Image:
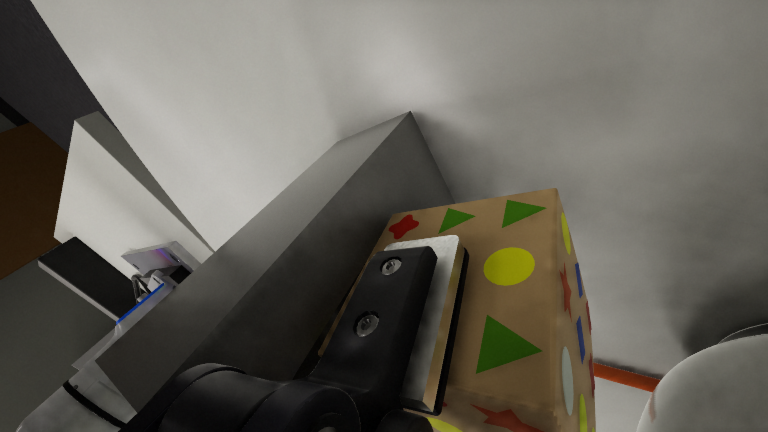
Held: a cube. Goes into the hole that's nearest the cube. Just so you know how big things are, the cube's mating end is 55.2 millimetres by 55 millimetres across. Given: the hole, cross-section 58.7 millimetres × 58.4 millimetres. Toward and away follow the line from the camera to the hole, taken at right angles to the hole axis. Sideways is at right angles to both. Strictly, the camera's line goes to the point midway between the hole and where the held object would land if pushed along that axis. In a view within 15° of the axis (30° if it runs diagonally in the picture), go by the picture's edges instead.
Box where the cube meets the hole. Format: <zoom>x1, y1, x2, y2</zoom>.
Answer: <zoom>120, 2, 550, 432</zoom>
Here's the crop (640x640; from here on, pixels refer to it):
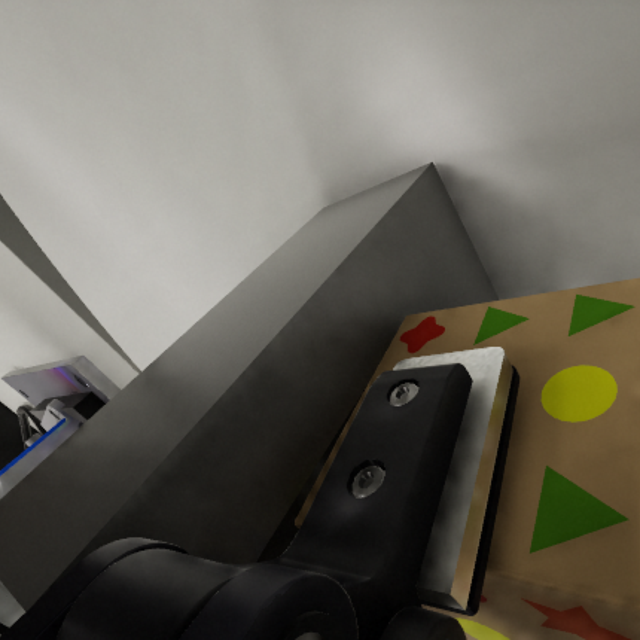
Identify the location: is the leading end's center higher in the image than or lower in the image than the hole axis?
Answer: Higher
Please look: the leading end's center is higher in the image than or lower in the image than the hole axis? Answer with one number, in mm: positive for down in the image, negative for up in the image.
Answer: -8.7
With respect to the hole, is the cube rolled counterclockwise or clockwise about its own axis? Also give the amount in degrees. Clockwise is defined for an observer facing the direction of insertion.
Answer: Counterclockwise, 2 degrees
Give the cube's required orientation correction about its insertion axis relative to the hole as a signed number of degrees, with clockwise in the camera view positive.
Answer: 2°
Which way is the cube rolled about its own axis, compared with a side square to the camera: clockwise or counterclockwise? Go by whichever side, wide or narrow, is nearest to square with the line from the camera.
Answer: Clockwise
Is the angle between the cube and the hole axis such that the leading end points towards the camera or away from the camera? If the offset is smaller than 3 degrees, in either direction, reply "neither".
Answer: neither
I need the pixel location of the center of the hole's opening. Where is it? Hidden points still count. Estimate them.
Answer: [405, 510]
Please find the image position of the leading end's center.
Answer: [414, 472]
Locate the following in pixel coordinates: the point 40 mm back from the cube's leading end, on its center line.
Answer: [590, 491]
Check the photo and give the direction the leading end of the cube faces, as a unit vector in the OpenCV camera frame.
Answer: [-0.77, 0.13, 0.62]
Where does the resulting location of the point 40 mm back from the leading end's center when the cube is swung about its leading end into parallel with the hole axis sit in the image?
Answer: [589, 493]
